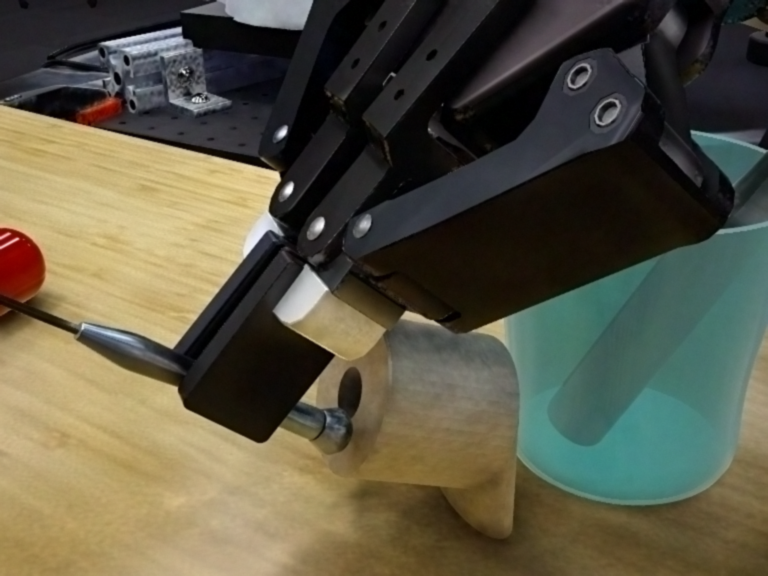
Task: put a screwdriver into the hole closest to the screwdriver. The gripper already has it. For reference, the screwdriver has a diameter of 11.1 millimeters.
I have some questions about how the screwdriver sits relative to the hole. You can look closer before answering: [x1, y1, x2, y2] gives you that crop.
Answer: [210, 326, 460, 576]
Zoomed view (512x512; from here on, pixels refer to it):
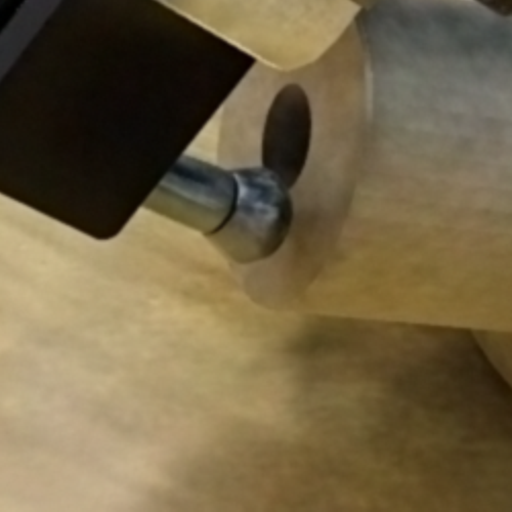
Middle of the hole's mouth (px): (285, 137)
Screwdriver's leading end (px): (270, 223)
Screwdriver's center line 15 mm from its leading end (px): (163, 181)
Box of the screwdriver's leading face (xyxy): [241, 181, 299, 266]
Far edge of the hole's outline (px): (262, 136)
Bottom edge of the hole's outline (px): (278, 193)
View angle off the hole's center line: 64°
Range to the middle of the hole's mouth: 22.8 cm
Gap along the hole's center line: 3 mm
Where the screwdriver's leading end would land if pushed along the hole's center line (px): (294, 226)
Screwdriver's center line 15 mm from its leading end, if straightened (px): (145, 209)
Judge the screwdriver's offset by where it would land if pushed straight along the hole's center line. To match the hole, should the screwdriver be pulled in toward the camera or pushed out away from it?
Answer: Pushed out
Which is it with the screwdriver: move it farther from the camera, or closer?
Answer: Move it farther from the camera, 5 mm.
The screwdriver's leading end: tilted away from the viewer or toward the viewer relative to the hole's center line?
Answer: Away
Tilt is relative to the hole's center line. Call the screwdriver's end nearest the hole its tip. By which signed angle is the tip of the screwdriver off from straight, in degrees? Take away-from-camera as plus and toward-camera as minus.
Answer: +10°
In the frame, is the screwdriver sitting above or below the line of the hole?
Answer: Below
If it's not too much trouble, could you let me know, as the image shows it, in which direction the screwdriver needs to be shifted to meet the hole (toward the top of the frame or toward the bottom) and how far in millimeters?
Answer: Toward the top of the frame, 10 mm
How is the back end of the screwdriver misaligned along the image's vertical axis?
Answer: Tilted up
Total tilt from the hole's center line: 16°
